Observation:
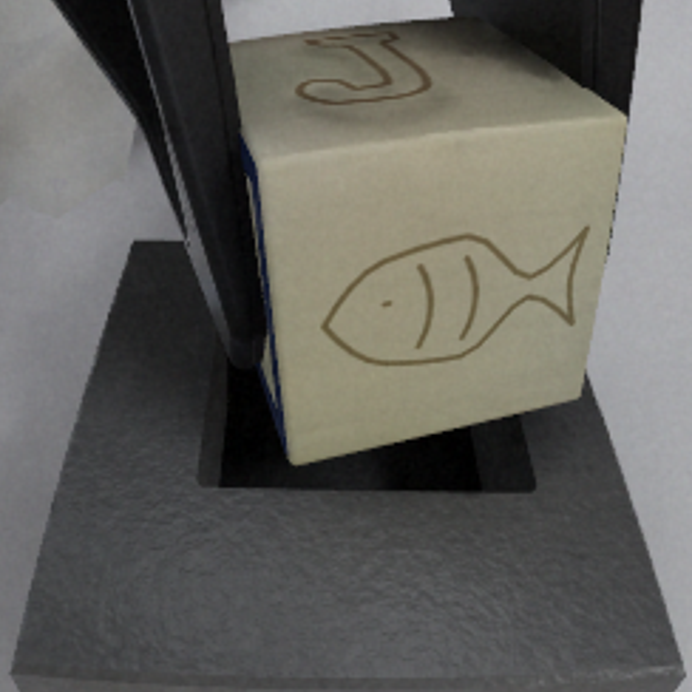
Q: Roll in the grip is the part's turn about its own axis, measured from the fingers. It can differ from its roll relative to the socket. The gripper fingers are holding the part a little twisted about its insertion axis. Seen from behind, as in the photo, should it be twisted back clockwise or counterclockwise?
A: Clockwise
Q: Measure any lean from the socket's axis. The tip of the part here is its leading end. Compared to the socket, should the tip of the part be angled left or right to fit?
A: Left.
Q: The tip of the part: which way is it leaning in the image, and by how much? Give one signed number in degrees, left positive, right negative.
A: -5°
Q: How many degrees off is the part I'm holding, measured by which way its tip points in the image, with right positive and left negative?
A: 5°
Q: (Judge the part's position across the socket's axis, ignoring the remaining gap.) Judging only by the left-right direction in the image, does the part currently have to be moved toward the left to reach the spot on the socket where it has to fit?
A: Yes
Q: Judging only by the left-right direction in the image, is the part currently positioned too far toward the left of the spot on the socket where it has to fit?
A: No
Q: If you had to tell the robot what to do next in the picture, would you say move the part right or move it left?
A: I'd say move it left.
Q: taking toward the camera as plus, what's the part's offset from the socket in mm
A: -3 mm
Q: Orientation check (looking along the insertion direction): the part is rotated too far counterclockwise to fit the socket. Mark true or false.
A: True
